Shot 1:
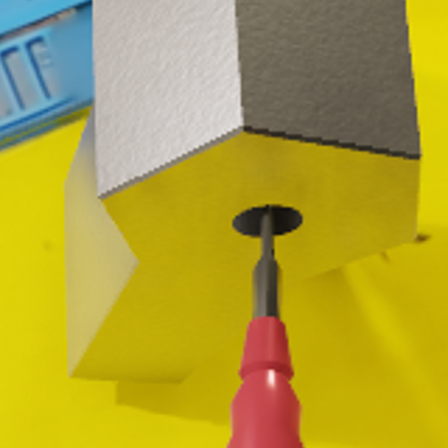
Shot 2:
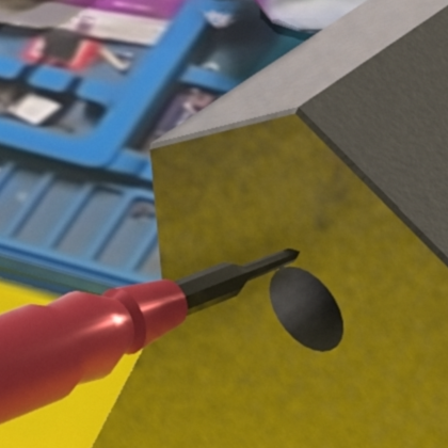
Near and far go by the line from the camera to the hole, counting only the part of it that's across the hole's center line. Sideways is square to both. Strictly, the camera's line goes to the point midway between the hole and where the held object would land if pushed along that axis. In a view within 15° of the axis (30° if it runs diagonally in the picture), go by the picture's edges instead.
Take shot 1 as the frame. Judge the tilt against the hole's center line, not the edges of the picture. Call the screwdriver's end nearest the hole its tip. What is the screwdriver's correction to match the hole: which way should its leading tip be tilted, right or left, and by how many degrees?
Left, 4 degrees

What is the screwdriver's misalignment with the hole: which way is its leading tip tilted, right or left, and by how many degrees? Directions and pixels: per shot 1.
Right, 4 degrees

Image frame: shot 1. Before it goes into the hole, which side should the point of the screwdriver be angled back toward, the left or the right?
It should be angled back toward the left.

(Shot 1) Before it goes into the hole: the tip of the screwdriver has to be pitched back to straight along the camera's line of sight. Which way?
Toward the lens

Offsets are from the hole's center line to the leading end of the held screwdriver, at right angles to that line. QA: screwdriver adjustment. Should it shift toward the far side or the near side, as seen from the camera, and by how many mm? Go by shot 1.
Far side, 9.0 mm

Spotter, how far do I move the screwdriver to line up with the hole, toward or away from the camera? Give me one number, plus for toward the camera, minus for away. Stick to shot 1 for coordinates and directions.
-9.0 mm

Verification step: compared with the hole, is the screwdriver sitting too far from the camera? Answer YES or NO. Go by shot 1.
NO
